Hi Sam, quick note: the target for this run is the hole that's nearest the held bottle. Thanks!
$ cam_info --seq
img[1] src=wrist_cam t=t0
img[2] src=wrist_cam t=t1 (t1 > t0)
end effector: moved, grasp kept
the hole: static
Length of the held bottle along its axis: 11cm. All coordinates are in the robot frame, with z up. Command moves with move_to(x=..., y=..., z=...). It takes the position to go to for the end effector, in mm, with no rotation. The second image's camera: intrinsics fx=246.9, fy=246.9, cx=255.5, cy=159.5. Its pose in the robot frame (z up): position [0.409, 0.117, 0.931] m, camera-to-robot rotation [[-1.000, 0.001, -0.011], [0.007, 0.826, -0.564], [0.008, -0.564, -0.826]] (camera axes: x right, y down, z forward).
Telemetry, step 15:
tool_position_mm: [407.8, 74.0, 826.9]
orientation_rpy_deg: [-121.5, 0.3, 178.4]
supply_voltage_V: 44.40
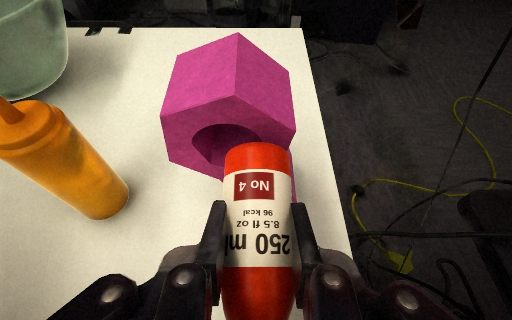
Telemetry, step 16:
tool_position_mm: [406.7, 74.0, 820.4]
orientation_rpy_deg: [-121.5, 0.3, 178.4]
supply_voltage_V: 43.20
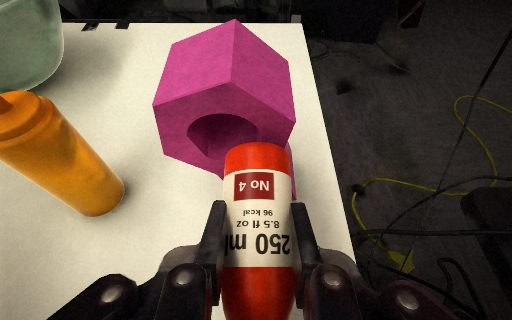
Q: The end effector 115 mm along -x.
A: move_to(x=291.7, y=74.0, z=820.4)
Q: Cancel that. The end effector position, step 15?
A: [407.8, 74.0, 826.9]
